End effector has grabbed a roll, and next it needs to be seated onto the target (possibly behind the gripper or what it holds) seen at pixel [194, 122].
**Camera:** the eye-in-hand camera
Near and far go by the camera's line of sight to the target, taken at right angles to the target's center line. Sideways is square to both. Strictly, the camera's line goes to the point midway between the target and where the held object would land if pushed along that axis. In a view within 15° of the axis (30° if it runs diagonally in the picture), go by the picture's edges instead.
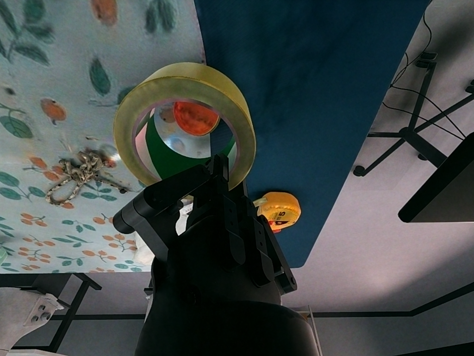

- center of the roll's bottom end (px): (195, 125)
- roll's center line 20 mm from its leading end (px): (192, 135)
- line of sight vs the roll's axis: 26°
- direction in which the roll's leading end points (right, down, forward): [-0.04, -0.63, 0.78]
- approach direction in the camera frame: [-0.01, -0.68, 0.73]
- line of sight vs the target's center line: 30°
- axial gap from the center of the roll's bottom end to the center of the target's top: 6.3 mm
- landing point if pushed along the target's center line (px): (196, 122)
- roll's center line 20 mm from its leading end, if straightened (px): (191, 136)

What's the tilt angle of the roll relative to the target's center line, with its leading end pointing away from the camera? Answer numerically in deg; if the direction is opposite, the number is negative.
4

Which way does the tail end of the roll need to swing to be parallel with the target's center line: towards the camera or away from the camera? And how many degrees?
4° away
